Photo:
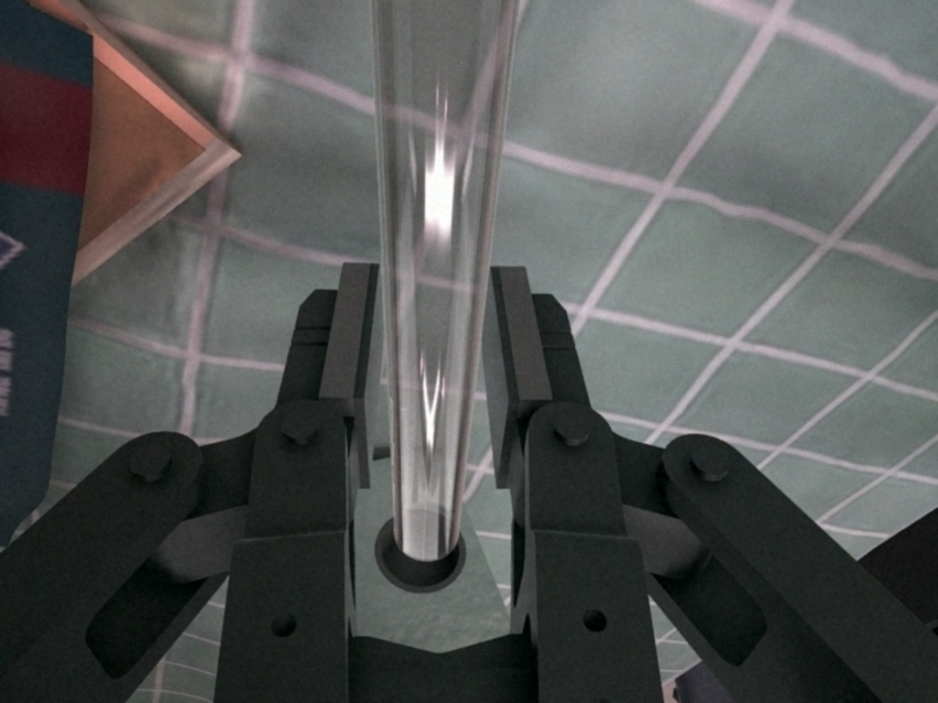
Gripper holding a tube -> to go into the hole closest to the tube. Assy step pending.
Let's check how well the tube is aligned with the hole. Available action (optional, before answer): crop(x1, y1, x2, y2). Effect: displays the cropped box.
crop(270, 360, 580, 670)
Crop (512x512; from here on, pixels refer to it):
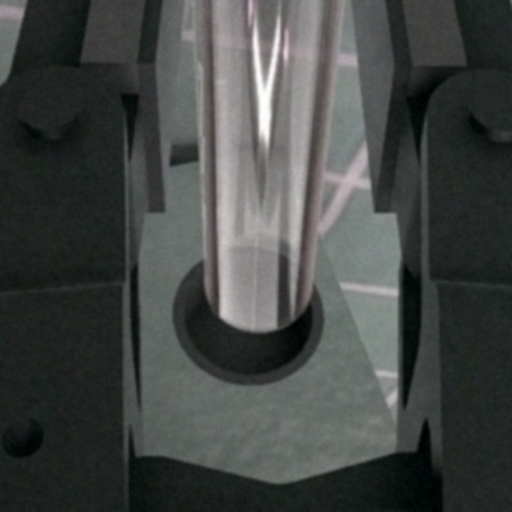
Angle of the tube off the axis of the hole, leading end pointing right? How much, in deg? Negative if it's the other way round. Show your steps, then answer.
Leading end at (258,282)
50 mm back along its center line: (264,129)
If it were straight, that would be at (296,111)
The difference has a component of 27.8 px left
At about 6.85 px/mm, that's 27.8 / 6.85 = 4.1 mm
Its tail end leans asin(4.1 / 50) = 5° that way, so its leading end points right
Final answer: 5
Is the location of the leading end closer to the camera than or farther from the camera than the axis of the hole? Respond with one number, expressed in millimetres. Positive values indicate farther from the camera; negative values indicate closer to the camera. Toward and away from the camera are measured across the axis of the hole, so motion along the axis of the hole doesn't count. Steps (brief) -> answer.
Leading end at (258,282), hole at (249,312)
Gap along the axis ≈ 2.7 mm
Pushed straight in, it lands at (257,289)
Its miss has a component of 24.2 px farther from the camera
Scale that way ≈ 5.08 px/mm
Offset = 24.2 / 5.08 = 4.8 mm
Final answer: 4.8
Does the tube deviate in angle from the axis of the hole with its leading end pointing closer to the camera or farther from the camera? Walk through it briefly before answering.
Leading end at (258,282)
50 mm back along its center line: (264,129)
If it were straight, that would be at (296,111)
The difference has a component of 23.2 px closer to the camera
At about 5.43 px/mm, that's 23.2 / 5.43 = 4.3 mm
Its tail end leans asin(4.3 / 50) = 5° that way, so its leading end points farther from the camera
Final answer: Farther
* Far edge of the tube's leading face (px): (269,233)
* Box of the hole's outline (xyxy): [184, 256, 312, 374]
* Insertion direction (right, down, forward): [-0.15, 0.69, 0.71]
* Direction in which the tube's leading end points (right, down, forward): [-0.06, 0.64, 0.76]
